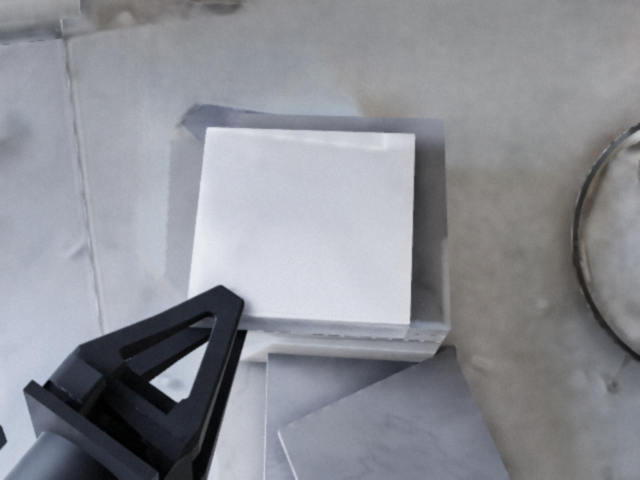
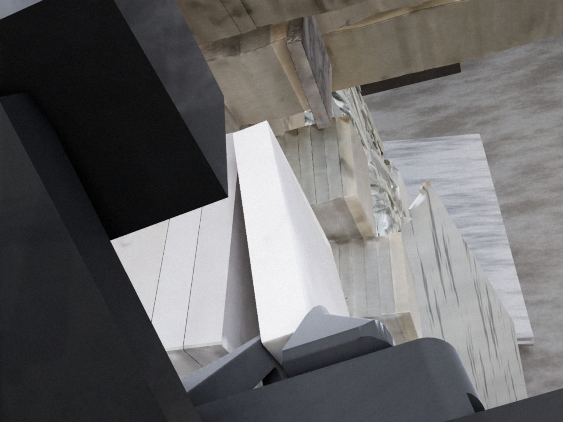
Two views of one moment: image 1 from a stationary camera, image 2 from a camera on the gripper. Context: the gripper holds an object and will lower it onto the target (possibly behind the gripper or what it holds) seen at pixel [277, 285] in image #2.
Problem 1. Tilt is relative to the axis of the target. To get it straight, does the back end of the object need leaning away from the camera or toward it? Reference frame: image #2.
Toward the camera
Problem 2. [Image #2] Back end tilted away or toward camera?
away
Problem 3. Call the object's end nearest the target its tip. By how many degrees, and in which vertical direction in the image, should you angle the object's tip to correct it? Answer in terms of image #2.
9.8° up
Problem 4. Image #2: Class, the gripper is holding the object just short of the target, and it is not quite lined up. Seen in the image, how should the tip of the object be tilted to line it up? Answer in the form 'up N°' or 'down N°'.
up 9.8°
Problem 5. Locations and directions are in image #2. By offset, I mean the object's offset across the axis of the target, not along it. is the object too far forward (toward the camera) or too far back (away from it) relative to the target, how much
too far forward, 22.9 mm
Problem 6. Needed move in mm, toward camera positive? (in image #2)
-22.9 mm
